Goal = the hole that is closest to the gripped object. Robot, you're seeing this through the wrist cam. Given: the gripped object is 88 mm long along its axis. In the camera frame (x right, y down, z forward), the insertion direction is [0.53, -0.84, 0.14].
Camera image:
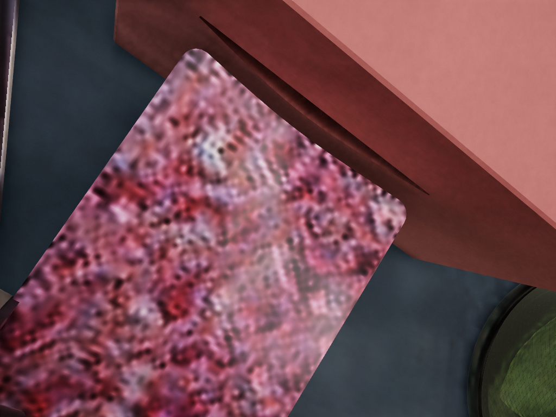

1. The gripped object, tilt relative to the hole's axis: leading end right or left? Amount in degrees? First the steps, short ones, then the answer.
Leading end at [305, 131]
50 mm back along its center line: [166, 346]
If it were straight, that would be at [167, 349]
The difference has a component of 2.0 px left
At about 5.29 px/mm, that's 2.0 / 5.29 = 0.4 mm
Its back end leans asin(0.4 / 50) = 0° that way
Answer: 0°
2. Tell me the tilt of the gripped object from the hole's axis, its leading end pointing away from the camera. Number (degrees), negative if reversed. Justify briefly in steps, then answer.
If it were straight, the gripped object would be seen about 73° from end-on
It's seen about 75° from end-on
Its back end leans 75 - 73 = 2° away from the camera, so its leading end points toward the camera
Answer: -2
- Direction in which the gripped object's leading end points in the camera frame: [0.54, -0.84, 0.11]
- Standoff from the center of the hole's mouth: 3.9 mm
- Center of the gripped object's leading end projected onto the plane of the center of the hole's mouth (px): [315, 115]
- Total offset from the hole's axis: 0.3 mm
